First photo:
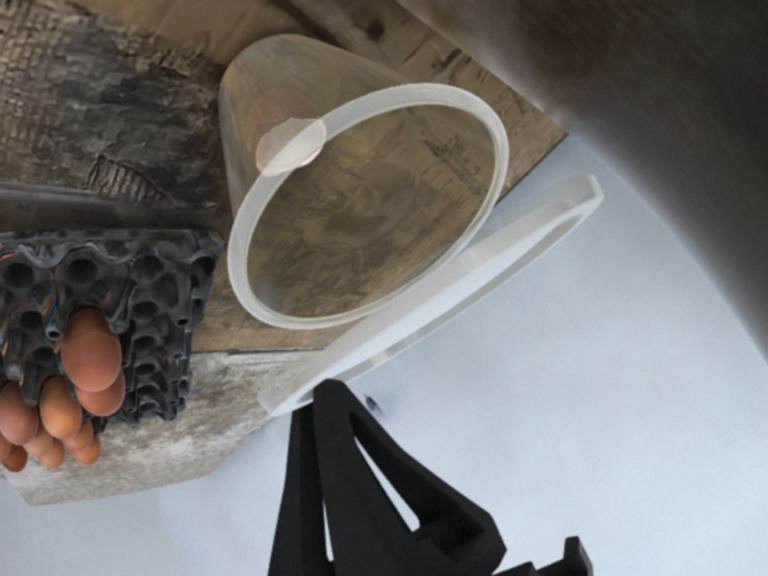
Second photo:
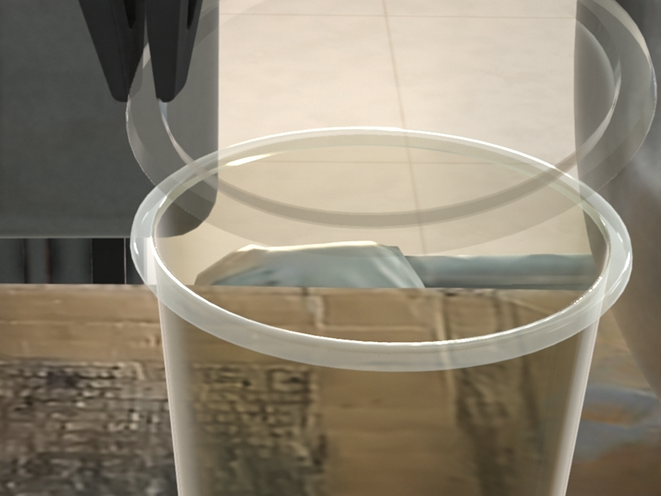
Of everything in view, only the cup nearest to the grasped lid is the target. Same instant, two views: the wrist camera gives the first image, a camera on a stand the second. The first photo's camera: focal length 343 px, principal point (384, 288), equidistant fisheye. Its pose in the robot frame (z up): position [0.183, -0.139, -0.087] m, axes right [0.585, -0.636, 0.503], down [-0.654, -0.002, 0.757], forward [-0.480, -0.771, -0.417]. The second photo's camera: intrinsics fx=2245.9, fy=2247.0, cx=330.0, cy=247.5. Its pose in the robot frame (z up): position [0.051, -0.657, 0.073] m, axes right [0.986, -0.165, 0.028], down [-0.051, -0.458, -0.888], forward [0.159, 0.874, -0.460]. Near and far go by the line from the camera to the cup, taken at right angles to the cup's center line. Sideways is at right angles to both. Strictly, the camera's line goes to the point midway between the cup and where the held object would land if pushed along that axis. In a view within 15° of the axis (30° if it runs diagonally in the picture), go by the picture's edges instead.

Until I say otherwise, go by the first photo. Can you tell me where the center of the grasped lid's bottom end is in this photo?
(435, 302)
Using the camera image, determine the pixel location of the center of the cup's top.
(389, 236)
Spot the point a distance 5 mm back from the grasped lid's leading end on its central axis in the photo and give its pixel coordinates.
(444, 316)
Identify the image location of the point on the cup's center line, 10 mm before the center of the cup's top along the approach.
(405, 257)
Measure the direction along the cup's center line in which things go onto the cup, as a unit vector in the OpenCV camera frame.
[-0.50, -0.76, 0.42]
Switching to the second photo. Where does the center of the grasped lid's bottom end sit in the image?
(389, 93)
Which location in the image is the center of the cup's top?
(381, 228)
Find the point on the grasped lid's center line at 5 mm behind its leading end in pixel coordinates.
(388, 73)
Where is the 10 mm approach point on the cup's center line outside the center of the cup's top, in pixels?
(383, 186)
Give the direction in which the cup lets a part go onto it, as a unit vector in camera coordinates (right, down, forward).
[-0.03, 0.89, 0.46]
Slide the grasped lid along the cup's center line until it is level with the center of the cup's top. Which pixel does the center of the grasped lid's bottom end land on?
(384, 218)
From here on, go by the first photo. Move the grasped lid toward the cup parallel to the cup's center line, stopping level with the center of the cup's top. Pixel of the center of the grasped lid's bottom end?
(384, 232)
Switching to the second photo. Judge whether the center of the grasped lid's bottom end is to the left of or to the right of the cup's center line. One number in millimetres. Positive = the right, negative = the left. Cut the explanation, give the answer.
0.4
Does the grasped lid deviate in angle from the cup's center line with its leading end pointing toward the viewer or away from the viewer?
Away
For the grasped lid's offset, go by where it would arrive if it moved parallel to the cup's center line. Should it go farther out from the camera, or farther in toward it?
Farther in toward the camera, 4.5 mm.
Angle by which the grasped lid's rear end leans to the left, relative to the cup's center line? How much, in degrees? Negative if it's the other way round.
5
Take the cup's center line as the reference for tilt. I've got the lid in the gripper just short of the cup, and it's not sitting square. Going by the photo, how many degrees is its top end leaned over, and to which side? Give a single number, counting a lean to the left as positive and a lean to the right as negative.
5°
